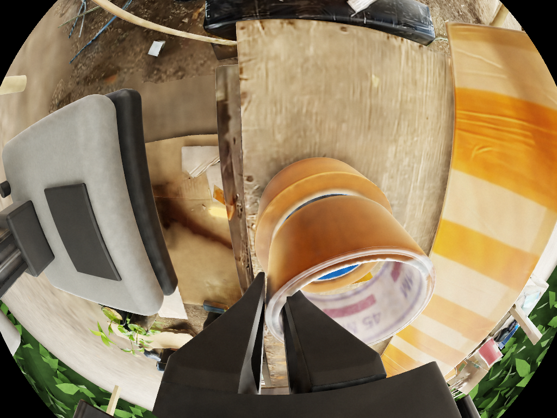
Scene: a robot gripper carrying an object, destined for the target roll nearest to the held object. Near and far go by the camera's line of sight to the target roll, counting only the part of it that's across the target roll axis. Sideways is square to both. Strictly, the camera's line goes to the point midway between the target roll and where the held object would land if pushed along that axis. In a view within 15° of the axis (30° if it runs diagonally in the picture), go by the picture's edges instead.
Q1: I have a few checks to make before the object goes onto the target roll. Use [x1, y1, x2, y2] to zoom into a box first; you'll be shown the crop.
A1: [170, 70, 420, 320]
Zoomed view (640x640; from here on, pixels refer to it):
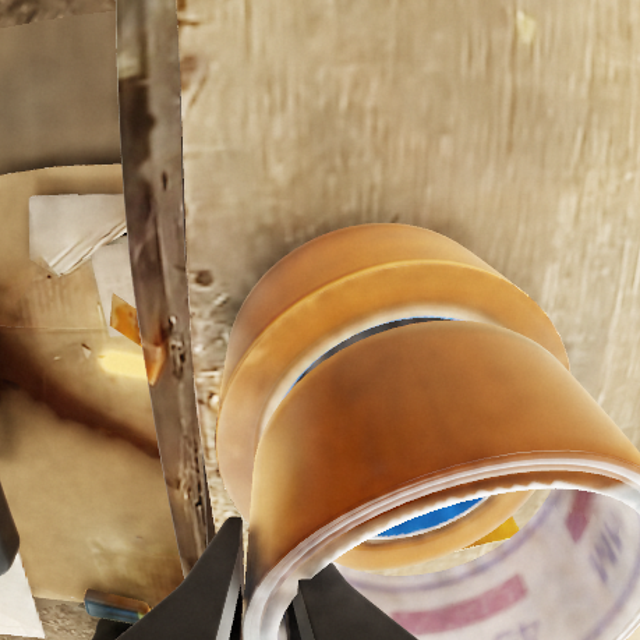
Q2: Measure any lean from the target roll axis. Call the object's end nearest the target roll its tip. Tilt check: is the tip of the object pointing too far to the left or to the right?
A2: right
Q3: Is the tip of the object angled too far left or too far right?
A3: Too far right
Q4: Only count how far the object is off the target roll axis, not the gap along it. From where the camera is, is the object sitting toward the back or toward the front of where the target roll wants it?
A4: front
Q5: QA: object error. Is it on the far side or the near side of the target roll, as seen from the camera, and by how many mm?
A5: Near side, 1.1 mm
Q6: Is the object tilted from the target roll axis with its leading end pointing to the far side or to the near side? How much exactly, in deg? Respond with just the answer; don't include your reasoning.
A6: 0°
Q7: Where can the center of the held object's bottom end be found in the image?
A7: (427, 481)
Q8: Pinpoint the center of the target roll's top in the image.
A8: (406, 445)
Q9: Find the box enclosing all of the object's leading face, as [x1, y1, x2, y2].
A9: [253, 320, 585, 588]
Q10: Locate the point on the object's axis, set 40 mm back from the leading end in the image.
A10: (460, 609)
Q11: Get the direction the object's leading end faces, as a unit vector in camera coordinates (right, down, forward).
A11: [0.04, -0.47, 0.88]
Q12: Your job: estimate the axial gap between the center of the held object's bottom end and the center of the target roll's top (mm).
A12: 18.3 mm
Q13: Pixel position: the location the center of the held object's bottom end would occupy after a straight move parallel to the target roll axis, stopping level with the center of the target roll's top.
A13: (409, 440)
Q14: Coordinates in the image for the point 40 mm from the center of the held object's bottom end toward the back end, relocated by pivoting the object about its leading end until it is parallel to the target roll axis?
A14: (477, 602)
